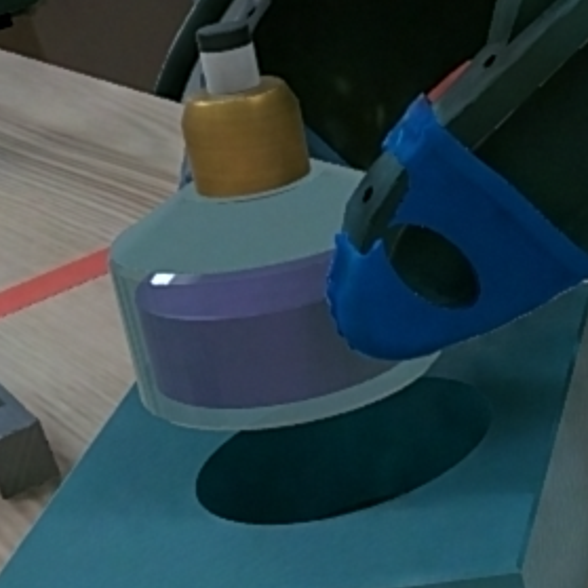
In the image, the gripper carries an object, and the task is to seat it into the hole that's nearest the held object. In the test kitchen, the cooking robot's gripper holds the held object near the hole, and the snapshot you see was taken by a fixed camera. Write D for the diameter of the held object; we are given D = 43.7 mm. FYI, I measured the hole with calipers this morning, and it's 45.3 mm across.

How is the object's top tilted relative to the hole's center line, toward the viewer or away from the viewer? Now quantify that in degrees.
Away, 1°
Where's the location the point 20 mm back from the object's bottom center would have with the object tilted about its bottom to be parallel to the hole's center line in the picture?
[251, 239]
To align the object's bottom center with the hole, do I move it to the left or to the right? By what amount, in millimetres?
Right, 3.7 mm
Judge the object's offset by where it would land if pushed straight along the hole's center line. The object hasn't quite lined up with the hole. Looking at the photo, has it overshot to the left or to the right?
It has overshot to the left.
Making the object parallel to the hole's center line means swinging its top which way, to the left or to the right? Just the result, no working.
Left
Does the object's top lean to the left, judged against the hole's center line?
No
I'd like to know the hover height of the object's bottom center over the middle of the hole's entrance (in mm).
13.8 mm
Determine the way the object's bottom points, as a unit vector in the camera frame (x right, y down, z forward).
[0.16, 0.86, 0.48]
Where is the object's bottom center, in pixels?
[292, 370]
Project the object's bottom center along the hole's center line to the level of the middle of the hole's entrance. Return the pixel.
[319, 455]
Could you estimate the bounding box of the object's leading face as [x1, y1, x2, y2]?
[142, 315, 443, 433]
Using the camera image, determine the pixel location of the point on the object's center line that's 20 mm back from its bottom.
[264, 234]
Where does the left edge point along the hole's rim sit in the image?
[195, 491]
